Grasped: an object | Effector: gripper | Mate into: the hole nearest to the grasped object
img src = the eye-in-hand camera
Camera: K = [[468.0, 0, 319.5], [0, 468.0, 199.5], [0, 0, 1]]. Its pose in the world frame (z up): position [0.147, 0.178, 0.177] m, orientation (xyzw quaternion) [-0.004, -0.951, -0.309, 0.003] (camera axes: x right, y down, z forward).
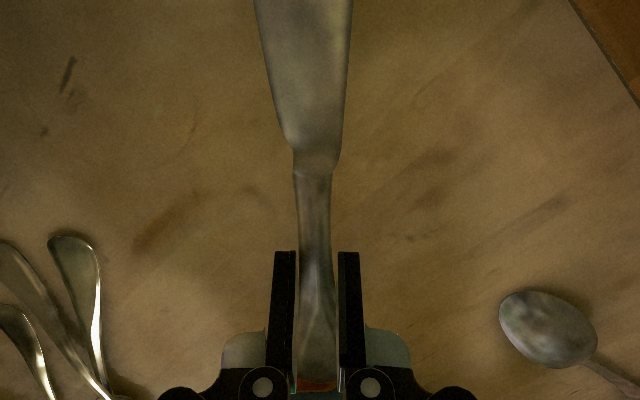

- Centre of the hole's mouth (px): (297, 381)
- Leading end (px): (321, 380)
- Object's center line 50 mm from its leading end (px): (318, 313)
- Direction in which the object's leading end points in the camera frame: [0.03, 0.75, 0.67]
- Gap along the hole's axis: 0.4 mm
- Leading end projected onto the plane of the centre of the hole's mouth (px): (321, 380)

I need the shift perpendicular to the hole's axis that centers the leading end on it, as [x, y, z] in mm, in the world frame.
[10.3, 0.2, 0.1]

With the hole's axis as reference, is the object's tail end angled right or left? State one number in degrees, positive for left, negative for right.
0.3

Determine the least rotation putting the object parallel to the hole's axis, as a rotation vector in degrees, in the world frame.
[6, 0, 0]

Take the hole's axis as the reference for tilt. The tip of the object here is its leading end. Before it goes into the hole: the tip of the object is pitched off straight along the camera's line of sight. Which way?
Away from the lens

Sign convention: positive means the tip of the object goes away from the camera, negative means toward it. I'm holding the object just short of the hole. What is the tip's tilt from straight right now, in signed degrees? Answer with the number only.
5.8

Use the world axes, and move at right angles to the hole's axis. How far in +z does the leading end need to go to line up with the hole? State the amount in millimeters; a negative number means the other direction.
0.1
